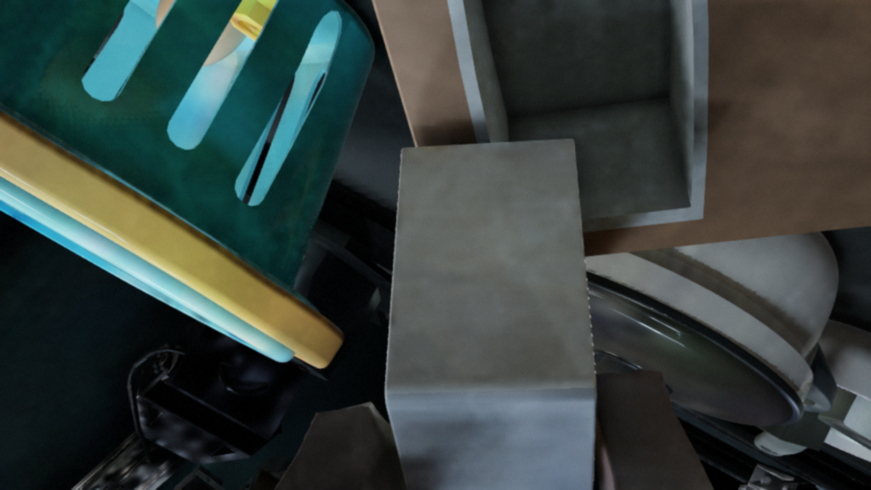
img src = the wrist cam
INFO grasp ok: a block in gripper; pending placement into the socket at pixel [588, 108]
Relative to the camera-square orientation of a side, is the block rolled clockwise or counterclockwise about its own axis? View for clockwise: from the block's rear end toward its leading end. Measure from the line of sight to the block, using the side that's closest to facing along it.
counterclockwise

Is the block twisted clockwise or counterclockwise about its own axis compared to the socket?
clockwise

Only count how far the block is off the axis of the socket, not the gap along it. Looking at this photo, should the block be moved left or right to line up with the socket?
It should be moved right.

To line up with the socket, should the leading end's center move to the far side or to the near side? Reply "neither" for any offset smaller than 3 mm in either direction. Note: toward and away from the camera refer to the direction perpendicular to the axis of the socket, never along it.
near side

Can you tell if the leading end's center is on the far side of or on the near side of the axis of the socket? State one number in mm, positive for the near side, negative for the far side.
-19.7
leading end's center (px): [495, 236]
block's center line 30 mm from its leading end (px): [498, 428]
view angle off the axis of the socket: 43°
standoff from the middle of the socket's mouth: 2.7 mm
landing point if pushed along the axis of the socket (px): [494, 221]
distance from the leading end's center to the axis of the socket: 23.6 mm
